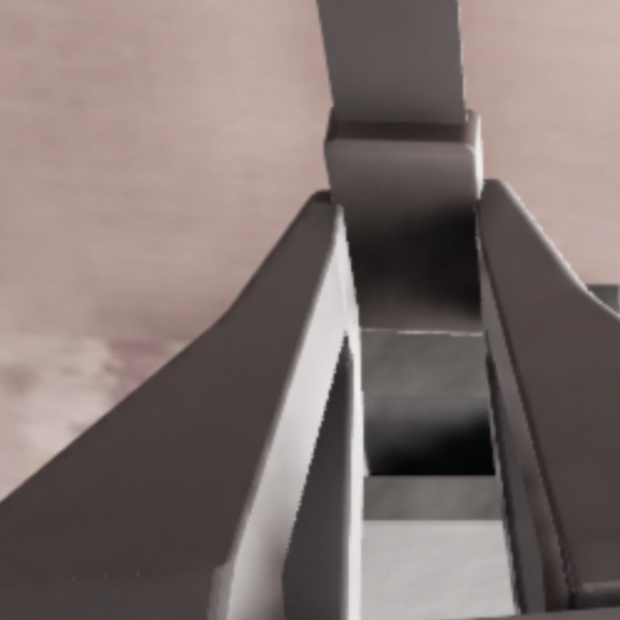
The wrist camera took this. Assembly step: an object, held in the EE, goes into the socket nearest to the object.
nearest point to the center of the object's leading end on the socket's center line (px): [427, 341]
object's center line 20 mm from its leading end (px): [408, 193]
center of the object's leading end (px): [422, 316]
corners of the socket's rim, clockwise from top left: [355, 396], [525, 396], [524, 476], [348, 476]
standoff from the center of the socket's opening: 18.5 mm
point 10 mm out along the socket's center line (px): [432, 386]
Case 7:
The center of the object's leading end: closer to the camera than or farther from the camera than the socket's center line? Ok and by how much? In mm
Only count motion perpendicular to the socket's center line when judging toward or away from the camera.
3.2 mm farther
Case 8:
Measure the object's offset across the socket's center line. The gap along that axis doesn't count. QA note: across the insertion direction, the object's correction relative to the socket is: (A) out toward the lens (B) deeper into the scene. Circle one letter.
A
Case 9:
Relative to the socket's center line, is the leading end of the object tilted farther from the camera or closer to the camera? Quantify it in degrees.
0°
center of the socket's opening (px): [438, 436]
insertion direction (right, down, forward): [0.02, 0.60, 0.80]
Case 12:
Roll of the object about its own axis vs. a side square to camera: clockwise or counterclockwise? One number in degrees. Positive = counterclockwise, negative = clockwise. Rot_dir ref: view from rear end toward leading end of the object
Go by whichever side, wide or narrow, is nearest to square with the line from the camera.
-11
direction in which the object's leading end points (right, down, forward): [0.02, 0.60, 0.80]
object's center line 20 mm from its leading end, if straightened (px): [408, 194]
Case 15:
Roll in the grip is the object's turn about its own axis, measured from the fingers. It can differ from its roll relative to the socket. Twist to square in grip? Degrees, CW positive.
-8°
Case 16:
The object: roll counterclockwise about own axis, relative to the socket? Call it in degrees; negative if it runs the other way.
-2
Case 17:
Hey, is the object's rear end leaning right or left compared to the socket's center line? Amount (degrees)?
0°
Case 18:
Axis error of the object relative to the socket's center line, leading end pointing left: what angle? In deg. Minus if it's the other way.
0
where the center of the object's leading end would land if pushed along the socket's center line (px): [433, 412]
